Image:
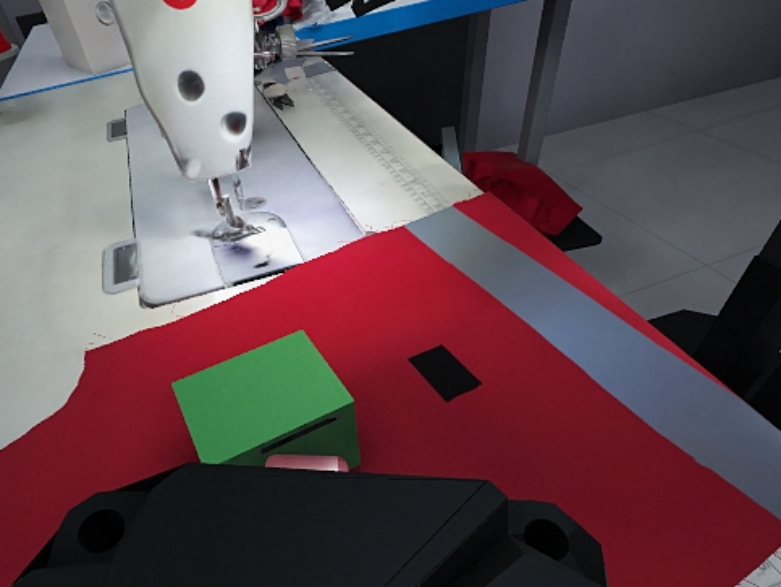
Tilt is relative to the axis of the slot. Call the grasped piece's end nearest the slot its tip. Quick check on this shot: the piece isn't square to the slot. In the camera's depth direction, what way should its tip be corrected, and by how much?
Toward the camera, 8°
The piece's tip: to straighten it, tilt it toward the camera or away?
Toward, by 8°.
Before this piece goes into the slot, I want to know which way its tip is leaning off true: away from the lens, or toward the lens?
Away from the lens
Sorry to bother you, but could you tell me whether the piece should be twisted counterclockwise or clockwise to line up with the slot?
Counterclockwise
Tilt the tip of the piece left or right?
Left
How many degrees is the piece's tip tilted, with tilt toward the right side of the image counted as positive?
24°
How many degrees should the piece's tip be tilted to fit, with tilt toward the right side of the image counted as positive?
-24°
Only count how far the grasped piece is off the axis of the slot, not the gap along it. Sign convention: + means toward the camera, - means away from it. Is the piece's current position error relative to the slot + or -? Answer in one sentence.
The error is -.
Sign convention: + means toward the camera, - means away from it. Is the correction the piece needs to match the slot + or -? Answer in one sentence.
The correction is +.
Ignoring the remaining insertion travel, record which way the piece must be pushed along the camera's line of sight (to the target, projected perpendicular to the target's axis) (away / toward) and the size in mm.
Toward, 7 mm
